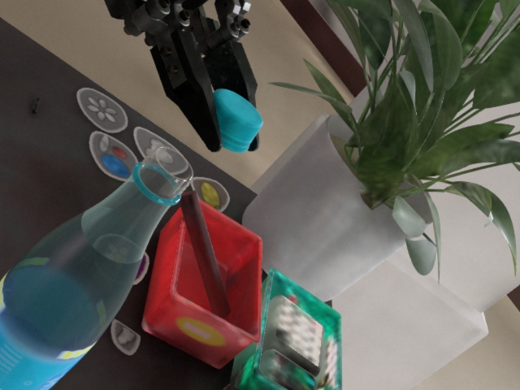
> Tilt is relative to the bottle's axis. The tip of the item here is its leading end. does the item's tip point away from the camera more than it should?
no
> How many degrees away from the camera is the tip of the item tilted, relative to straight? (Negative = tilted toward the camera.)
-3°
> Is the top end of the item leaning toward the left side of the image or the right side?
Left side
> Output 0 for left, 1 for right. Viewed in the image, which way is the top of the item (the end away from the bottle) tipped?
0
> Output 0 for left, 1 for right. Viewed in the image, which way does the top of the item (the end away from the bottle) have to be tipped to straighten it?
1
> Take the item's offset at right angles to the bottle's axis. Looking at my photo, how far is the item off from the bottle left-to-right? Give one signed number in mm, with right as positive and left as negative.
+8 mm
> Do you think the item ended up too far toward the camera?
No
